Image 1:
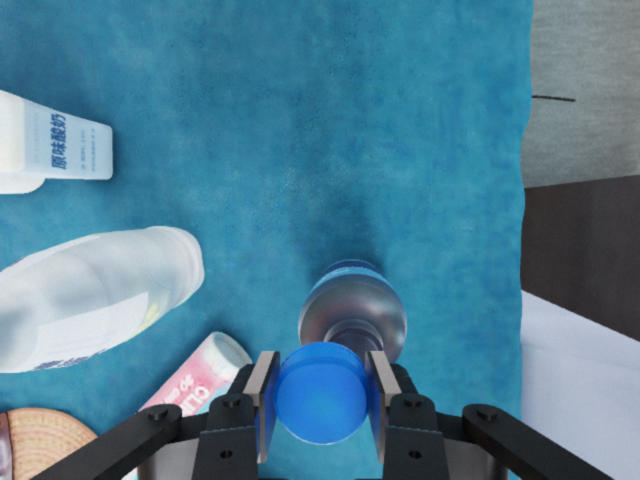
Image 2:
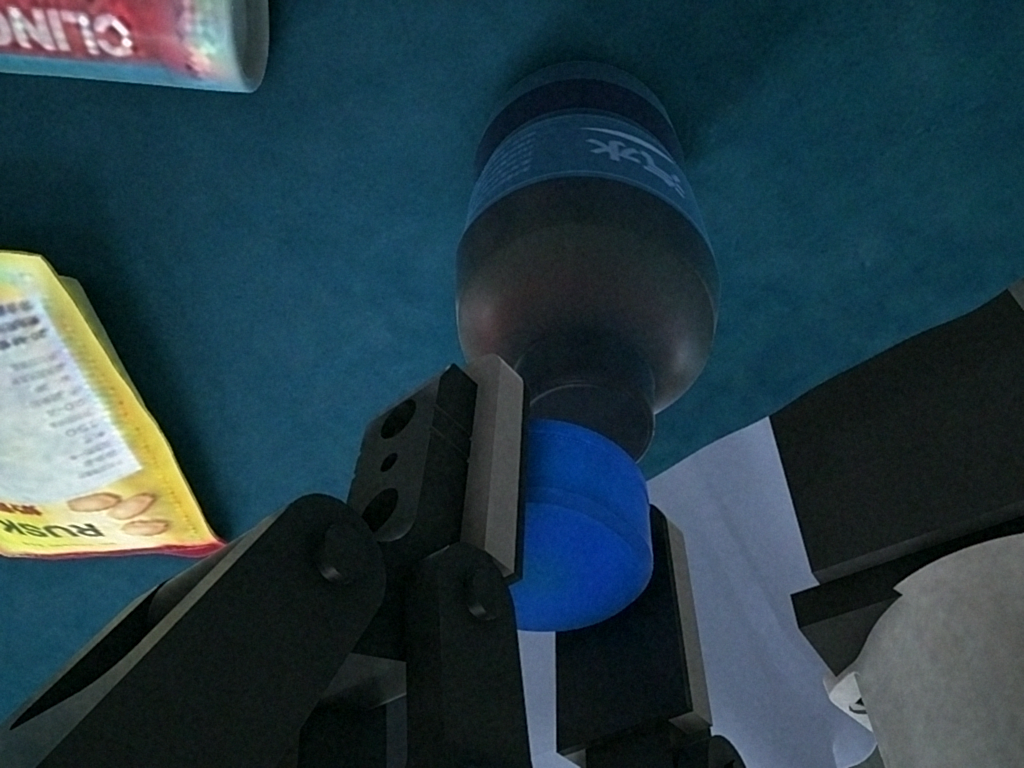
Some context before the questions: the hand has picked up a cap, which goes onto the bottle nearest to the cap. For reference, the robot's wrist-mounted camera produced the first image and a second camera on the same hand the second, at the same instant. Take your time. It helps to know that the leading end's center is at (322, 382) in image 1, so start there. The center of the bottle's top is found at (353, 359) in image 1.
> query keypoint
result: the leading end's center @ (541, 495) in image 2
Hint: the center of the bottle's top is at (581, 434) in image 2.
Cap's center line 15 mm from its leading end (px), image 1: (322, 402)
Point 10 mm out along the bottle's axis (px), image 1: (354, 368)
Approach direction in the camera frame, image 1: [0.06, -0.08, 1.00]
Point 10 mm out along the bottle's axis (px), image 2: (581, 471)
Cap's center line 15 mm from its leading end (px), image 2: (540, 574)
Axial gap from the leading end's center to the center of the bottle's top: 27 mm
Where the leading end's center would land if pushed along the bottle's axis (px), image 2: (545, 387)
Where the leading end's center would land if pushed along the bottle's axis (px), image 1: (325, 355)
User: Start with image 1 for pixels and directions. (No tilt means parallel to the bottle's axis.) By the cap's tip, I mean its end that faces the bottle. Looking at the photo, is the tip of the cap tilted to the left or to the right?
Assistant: To the left.
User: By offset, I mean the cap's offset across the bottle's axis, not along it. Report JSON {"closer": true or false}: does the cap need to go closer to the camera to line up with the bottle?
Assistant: {"closer": false}
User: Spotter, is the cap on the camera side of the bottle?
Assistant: Yes
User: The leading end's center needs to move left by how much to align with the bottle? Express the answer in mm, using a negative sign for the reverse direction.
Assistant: -13
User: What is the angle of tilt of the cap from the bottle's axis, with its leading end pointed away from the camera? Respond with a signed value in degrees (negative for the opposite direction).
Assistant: 0
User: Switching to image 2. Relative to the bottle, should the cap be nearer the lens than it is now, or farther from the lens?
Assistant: Farther
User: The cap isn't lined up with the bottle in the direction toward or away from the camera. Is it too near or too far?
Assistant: Too near
